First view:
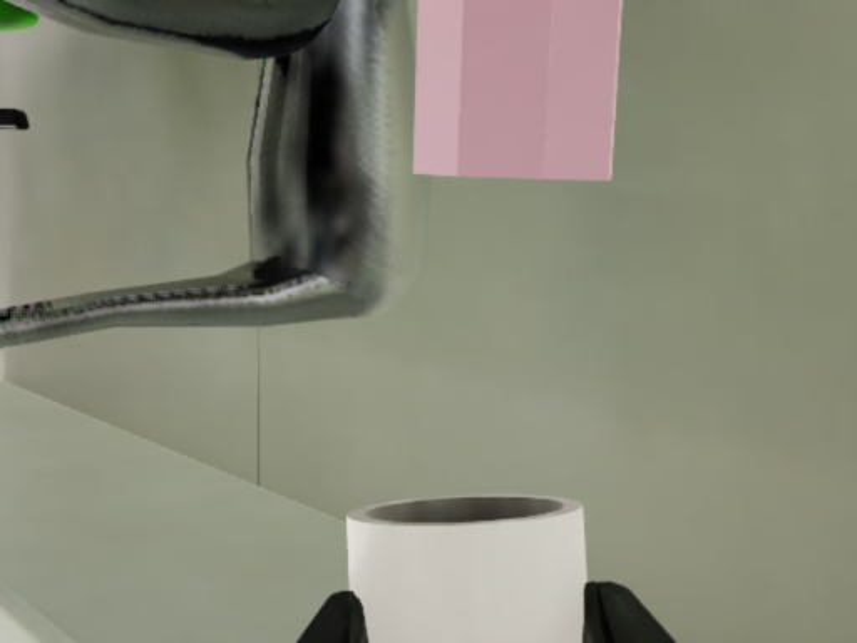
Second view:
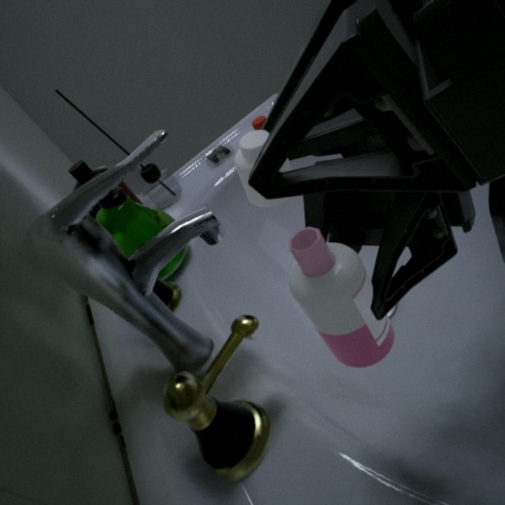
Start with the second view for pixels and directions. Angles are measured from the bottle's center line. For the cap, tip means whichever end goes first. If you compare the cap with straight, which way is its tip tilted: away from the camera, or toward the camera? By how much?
Away from the camera, 10 degrees
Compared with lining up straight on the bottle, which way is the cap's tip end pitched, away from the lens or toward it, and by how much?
Away from the lens, 10°
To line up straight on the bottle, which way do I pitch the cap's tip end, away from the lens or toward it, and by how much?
Toward the lens, 10°
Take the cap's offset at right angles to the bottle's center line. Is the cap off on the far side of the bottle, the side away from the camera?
Yes
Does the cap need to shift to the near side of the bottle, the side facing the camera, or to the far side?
near
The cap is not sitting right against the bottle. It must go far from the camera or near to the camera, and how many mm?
Near to the camera, by 4.9 mm.
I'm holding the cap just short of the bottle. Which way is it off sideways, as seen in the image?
Left.
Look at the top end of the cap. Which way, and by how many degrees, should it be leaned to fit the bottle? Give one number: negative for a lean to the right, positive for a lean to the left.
+9°
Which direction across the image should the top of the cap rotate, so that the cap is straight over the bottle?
Left
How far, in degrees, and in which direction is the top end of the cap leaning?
9° to the right
